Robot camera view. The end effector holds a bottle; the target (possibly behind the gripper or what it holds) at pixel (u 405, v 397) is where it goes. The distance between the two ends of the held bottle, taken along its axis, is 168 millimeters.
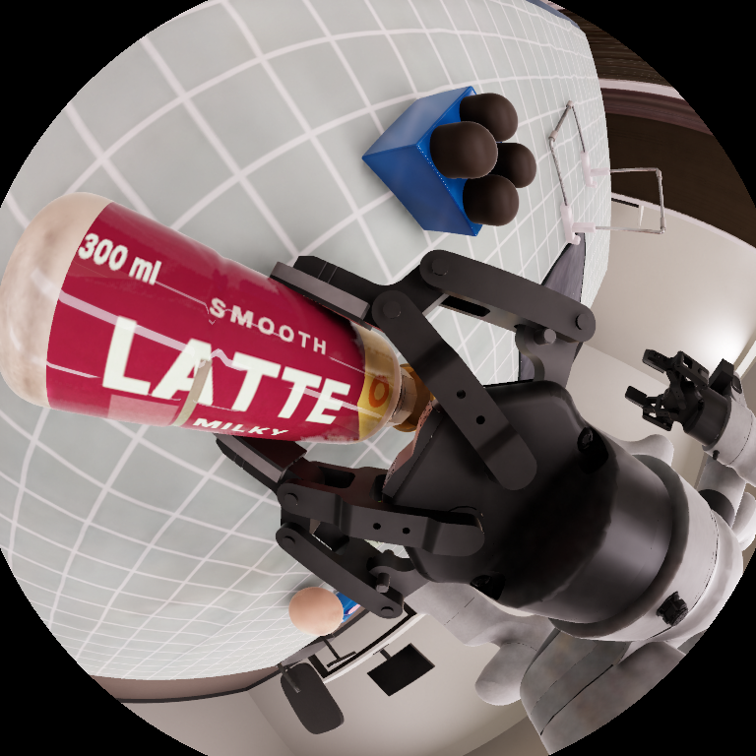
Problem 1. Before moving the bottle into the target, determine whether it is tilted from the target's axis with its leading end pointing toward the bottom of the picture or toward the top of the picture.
Down
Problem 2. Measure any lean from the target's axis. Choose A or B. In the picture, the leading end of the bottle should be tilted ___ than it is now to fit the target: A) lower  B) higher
B
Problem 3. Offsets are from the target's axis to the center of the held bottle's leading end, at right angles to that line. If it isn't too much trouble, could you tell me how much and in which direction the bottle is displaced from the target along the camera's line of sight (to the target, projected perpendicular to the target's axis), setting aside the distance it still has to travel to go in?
3.0 mm away from the camera
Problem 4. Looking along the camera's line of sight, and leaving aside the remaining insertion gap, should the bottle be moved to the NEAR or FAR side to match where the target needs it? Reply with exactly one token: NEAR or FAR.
NEAR
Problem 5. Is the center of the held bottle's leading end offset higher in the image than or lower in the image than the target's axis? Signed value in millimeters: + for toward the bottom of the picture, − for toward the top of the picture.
-0.8
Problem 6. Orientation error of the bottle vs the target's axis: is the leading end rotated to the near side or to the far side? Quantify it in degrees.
Far side, 11°
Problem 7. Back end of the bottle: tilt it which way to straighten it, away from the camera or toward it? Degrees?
Away from the camera, 11°
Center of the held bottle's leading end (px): (389, 396)
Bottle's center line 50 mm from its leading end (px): (328, 379)
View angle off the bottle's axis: 33°
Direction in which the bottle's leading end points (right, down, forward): [0.56, 0.20, 0.80]
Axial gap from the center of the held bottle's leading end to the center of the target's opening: 10.0 mm
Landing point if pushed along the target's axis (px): (401, 396)
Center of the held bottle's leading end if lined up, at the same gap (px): (393, 397)
